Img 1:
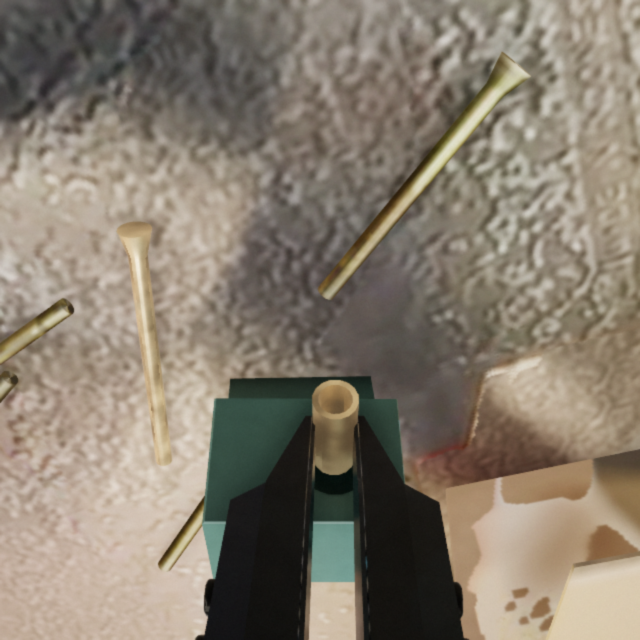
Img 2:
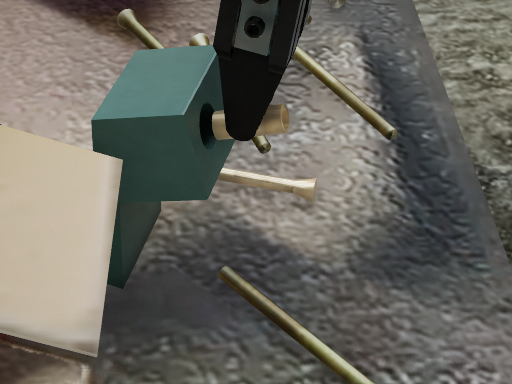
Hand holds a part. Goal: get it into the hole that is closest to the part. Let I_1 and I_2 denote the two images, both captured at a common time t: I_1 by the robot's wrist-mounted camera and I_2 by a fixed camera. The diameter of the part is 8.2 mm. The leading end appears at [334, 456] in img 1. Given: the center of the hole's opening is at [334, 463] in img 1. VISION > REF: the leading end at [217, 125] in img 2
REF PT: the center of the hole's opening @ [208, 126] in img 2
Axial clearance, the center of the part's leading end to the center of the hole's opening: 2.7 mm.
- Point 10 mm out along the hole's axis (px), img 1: [336, 436]
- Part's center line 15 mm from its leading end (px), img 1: [335, 416]
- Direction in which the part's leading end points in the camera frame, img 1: [0.00, 0.63, 0.78]
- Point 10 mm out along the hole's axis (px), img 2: [240, 124]
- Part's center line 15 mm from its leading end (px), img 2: [266, 120]
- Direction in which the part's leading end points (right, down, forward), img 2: [-0.94, 0.08, 0.33]
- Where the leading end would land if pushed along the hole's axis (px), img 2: [208, 126]
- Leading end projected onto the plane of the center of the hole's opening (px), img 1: [333, 463]
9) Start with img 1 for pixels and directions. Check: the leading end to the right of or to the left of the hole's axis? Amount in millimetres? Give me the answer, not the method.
0.2 mm left
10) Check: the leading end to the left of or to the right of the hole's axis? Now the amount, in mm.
0.2 mm left
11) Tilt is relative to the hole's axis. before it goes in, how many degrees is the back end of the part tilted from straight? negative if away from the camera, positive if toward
+3°
